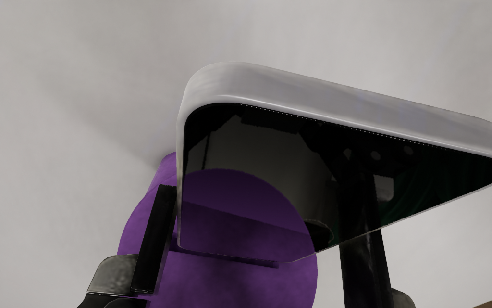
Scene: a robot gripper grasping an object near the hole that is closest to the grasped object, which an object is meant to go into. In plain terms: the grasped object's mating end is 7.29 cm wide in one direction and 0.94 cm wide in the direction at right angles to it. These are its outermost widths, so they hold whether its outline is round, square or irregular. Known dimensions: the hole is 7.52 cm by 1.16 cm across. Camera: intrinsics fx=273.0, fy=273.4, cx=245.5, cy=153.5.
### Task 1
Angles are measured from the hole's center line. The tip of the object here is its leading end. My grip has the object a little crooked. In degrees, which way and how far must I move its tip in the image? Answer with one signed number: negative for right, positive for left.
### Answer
2°
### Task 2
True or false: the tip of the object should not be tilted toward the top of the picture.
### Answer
True
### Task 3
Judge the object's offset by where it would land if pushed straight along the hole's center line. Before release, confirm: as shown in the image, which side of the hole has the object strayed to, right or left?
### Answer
Right
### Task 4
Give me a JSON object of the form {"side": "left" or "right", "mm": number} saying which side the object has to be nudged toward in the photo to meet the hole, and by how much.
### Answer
{"side": "left", "mm": 5.3}
